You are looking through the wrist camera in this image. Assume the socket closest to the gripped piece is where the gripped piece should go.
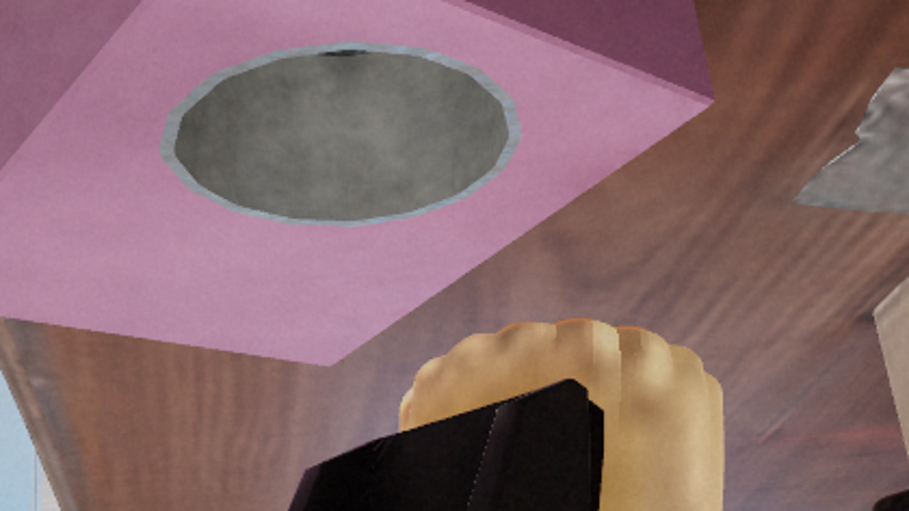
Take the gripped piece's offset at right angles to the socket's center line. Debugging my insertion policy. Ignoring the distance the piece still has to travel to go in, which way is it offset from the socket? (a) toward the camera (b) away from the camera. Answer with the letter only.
b

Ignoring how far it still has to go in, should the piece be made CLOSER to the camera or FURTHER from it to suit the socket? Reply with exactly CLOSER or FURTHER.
CLOSER

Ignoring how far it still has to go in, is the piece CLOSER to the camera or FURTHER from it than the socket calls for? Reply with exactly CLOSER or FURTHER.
FURTHER

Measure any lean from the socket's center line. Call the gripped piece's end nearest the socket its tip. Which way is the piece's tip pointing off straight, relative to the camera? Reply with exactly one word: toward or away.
away

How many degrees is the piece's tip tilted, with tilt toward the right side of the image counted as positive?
7.2°

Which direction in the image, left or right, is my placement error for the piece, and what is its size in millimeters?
Right, 18.6 mm
